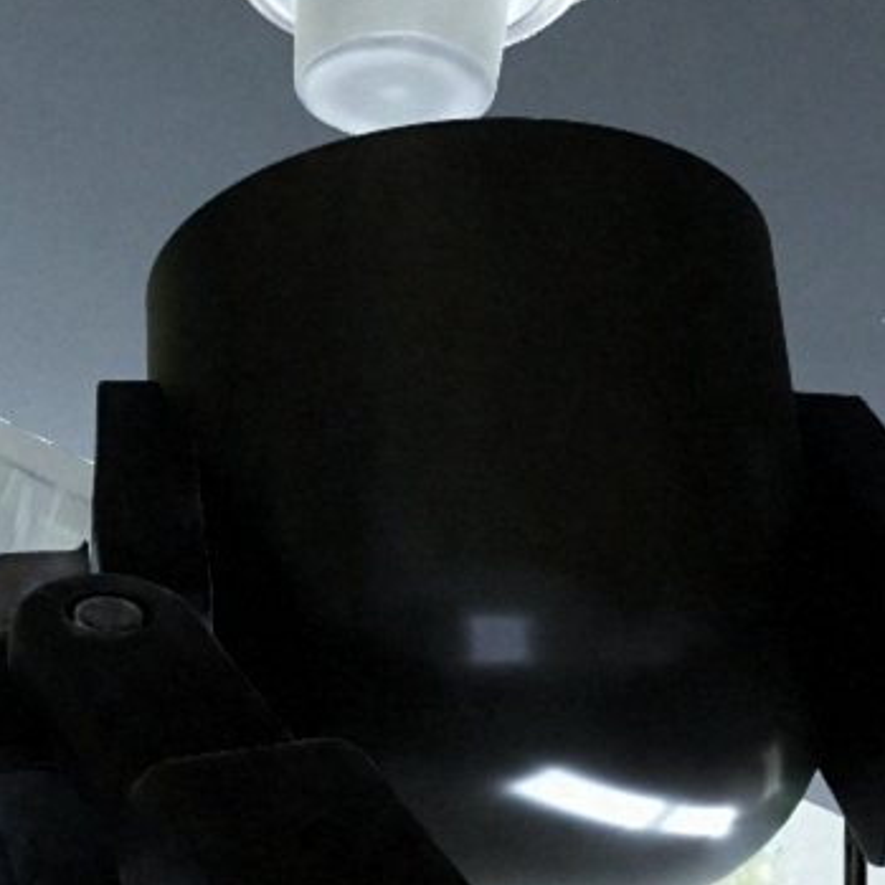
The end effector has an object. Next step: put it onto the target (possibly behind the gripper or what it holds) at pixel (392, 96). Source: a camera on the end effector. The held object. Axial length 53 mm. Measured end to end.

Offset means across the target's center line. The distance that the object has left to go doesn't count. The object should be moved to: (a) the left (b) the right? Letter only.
a

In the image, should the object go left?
Yes

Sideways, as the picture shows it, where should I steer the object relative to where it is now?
Further left

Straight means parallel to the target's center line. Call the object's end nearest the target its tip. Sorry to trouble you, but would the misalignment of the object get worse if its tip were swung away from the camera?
Yes

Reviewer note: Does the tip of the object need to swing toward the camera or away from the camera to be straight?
The tip needs to swing 5° toward the camera.

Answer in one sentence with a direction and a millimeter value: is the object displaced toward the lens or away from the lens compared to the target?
It is displaced 1.1 mm away from the lens.

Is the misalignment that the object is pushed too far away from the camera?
Yes

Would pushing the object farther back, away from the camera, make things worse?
Yes

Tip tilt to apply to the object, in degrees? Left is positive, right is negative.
-8°

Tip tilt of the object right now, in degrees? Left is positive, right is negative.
+8°

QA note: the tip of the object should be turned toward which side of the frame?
Right
